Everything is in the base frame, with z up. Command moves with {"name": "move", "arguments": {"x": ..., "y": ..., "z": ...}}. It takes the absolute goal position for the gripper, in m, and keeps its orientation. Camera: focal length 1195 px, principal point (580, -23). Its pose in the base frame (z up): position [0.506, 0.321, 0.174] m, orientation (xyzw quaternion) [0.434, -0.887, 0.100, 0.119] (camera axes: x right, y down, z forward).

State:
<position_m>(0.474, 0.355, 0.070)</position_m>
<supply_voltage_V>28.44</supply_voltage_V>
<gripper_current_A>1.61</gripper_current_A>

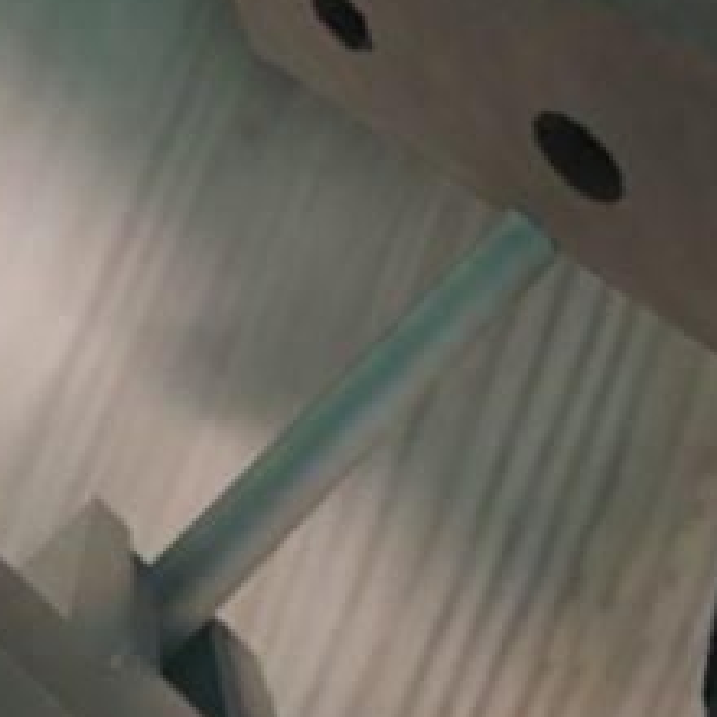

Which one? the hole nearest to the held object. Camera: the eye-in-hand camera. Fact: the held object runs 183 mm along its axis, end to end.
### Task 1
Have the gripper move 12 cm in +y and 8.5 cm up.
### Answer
{"name": "move", "arguments": {"x": 0.474, "y": 0.475, "z": 0.155}}
